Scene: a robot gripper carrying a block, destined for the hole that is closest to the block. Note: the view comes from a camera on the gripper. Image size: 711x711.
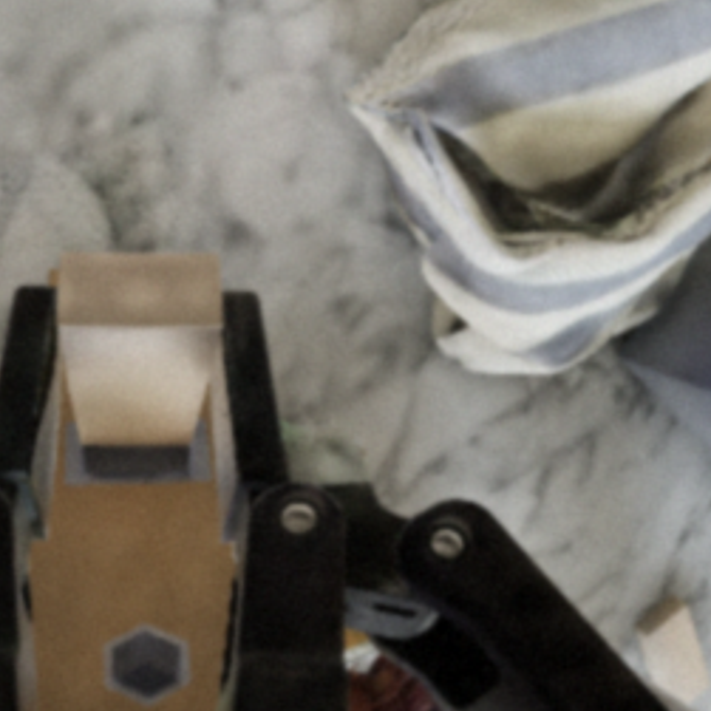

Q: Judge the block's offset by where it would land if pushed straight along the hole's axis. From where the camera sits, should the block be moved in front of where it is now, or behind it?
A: in front
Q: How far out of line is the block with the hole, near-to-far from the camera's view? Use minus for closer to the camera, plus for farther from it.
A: +2.7 mm
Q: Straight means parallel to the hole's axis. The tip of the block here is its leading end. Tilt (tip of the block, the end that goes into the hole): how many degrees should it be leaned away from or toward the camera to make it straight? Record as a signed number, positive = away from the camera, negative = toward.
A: -21°
